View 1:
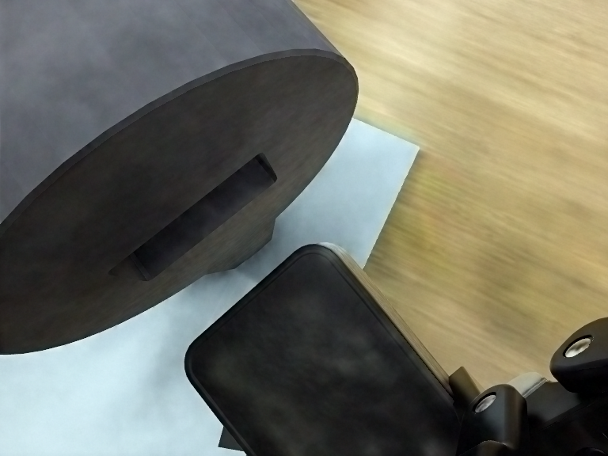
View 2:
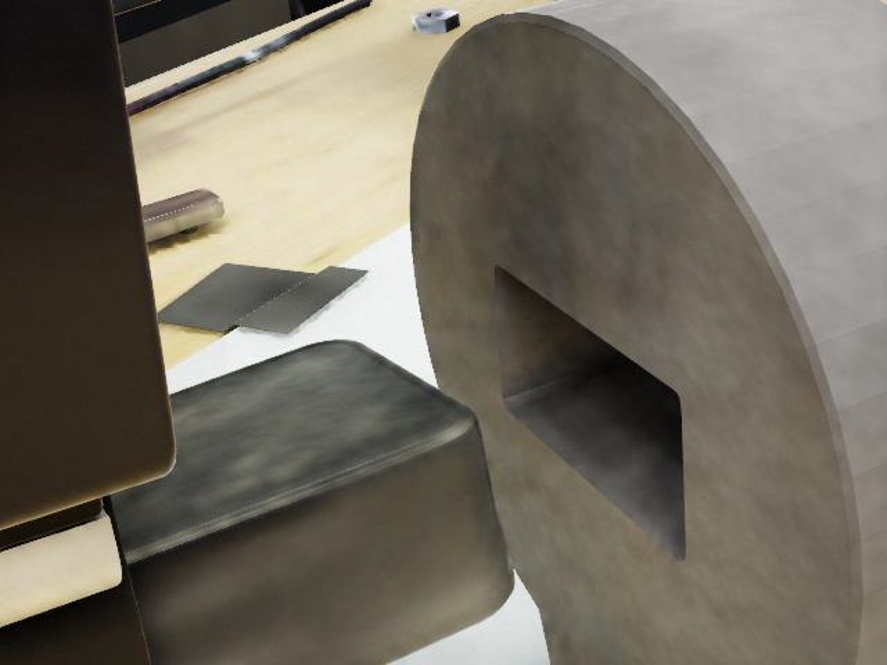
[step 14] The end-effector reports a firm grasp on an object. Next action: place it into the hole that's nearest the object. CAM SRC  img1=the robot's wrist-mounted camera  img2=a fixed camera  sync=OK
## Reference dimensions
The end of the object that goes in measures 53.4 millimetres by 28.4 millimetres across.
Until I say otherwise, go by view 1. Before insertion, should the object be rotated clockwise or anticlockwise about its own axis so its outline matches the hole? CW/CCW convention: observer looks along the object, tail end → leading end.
Clockwise
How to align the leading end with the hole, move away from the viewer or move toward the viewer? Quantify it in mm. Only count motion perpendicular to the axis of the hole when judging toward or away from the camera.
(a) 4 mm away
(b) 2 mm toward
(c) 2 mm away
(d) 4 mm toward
c
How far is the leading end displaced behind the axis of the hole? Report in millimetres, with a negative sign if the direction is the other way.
-2
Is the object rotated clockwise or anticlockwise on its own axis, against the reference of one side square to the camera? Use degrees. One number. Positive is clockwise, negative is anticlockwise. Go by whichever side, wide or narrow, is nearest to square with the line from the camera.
-16.1
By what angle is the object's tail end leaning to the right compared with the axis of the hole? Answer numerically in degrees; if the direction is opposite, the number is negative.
1.3
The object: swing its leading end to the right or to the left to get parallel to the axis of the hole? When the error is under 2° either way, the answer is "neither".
neither
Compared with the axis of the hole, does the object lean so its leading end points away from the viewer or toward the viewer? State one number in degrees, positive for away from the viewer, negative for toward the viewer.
-0.5
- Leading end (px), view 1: x=255, y=289
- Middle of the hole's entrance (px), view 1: x=201, y=221
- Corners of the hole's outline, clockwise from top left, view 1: x=102, y=276, x=264, y=148, x=277, y=180, x=149, y=281
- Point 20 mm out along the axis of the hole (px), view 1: x=240, y=272
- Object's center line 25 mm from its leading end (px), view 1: x=310, y=357
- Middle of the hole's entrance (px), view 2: x=581, y=403
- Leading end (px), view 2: x=436, y=451
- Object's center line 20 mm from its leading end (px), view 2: x=318, y=499
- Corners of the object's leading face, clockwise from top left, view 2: x=358, y=333, x=493, y=412, x=526, y=588, x=392, y=482
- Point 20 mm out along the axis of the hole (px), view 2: x=473, y=443
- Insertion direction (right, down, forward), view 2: [0.88, -0.30, 0.36]
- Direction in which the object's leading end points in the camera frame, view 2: [0.87, -0.32, 0.38]
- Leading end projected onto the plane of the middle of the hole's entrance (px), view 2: x=583, y=396
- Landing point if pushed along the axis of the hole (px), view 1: x=201, y=219
